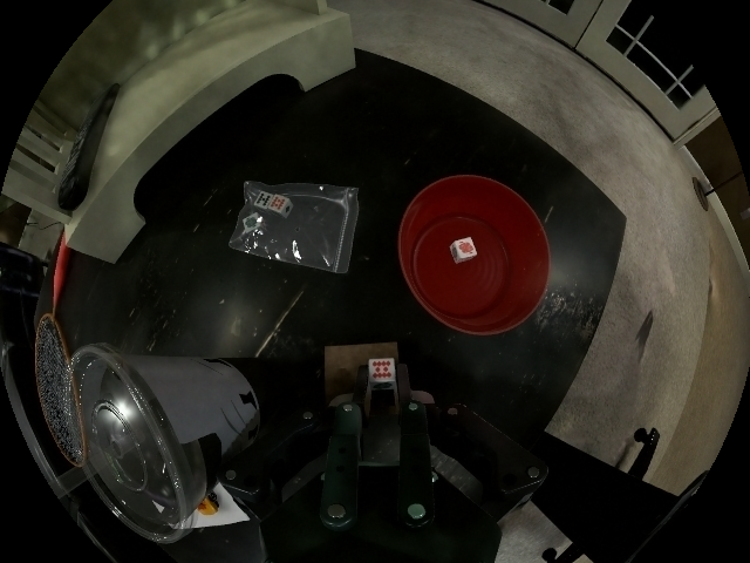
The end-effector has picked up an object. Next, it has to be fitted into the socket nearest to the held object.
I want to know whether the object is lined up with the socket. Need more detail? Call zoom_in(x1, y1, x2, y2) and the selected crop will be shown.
zoom_in(350, 320, 470, 440)
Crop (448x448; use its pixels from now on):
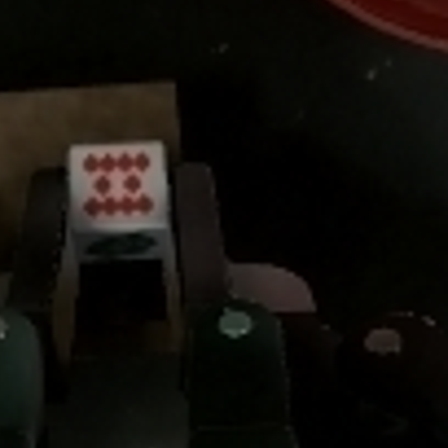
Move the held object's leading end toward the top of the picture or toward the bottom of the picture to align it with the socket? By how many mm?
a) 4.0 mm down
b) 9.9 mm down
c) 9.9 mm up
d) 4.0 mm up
b
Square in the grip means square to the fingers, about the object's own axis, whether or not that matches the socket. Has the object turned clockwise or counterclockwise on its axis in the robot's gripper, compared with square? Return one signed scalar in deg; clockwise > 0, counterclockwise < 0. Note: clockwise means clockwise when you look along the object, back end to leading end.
-2
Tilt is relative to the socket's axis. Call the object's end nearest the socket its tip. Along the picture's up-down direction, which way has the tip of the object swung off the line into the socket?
Downward
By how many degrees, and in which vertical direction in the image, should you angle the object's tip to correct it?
14° up
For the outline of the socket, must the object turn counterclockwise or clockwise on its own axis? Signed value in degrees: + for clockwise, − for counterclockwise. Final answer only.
-1
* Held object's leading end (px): (119, 219)
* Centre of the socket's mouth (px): (116, 276)
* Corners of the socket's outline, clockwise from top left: (64, 231), (162, 224), (170, 320), (70, 327)
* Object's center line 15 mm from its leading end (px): (118, 186)
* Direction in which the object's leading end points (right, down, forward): [0.04, 0.67, 0.74]
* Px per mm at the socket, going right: 5.7
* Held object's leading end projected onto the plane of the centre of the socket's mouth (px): (120, 222)
